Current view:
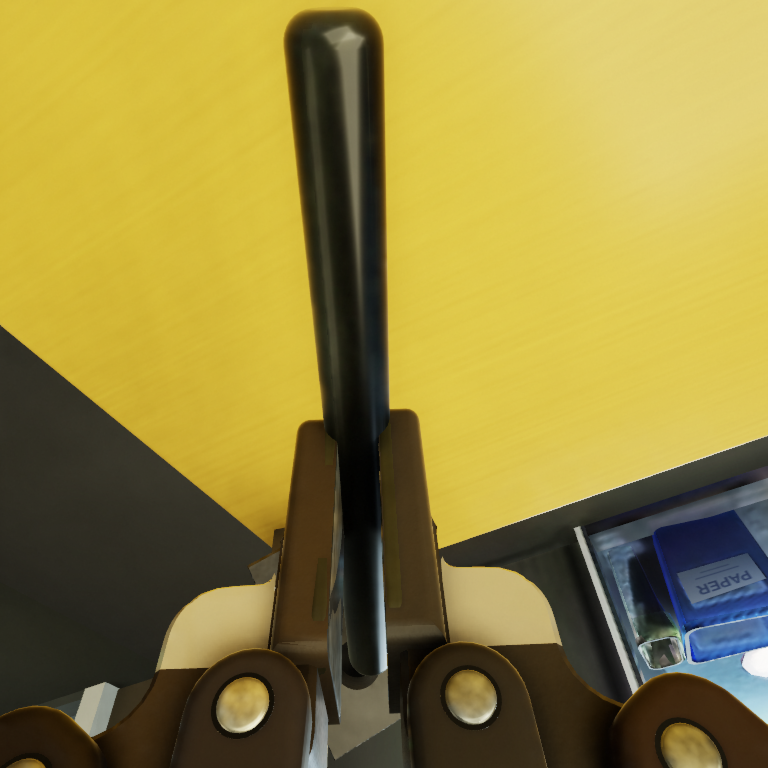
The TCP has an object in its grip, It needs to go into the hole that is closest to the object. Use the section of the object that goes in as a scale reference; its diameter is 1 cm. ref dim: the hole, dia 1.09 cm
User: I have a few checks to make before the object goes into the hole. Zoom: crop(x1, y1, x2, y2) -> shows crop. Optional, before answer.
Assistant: crop(240, 508, 500, 768)
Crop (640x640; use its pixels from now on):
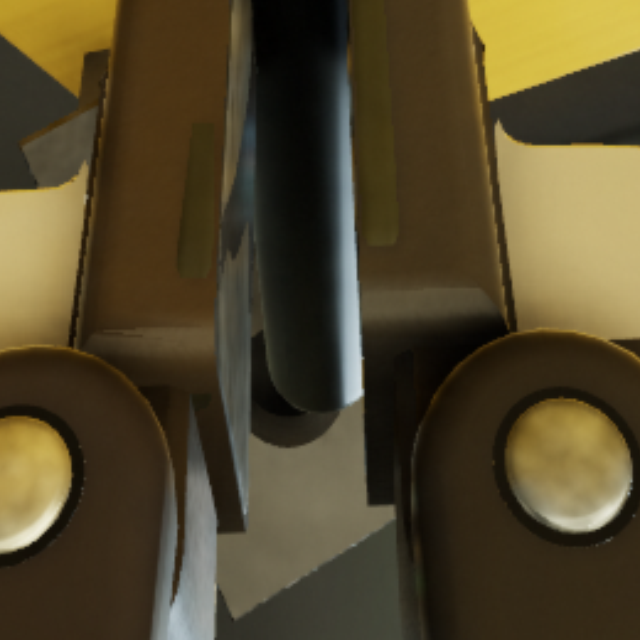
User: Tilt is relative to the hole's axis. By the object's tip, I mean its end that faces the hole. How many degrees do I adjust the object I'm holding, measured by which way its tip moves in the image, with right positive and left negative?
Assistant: -3°
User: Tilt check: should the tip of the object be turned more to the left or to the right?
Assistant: left
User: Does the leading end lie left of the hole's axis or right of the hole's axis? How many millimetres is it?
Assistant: Right, 3.1 mm
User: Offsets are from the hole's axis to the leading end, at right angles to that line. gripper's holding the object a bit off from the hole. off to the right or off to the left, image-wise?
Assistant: to the right
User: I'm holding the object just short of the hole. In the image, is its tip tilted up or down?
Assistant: Down
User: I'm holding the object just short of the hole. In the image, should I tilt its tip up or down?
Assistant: Up
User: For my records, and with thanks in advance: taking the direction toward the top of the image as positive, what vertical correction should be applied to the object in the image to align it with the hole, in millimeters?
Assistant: -1.9 mm
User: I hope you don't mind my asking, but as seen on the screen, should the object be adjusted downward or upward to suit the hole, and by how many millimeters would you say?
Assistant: Downward, 1.9 mm
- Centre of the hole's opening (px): (289,384)
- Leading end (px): (323,371)
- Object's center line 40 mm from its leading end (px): (307,100)
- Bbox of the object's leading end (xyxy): [273, 323, 372, 422]
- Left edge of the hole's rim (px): (231,384)
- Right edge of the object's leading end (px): (372,369)
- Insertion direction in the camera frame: [-0.04, 0.32, 0.95]
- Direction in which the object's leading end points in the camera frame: [0.02, 0.80, 0.60]
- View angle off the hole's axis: 8 degrees
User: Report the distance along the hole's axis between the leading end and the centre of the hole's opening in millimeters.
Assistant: Hard to tell when looking along the axis: roughly 0 to 15 mm. A side view would help.
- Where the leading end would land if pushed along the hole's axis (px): (321,362)
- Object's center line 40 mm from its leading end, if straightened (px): (334,459)
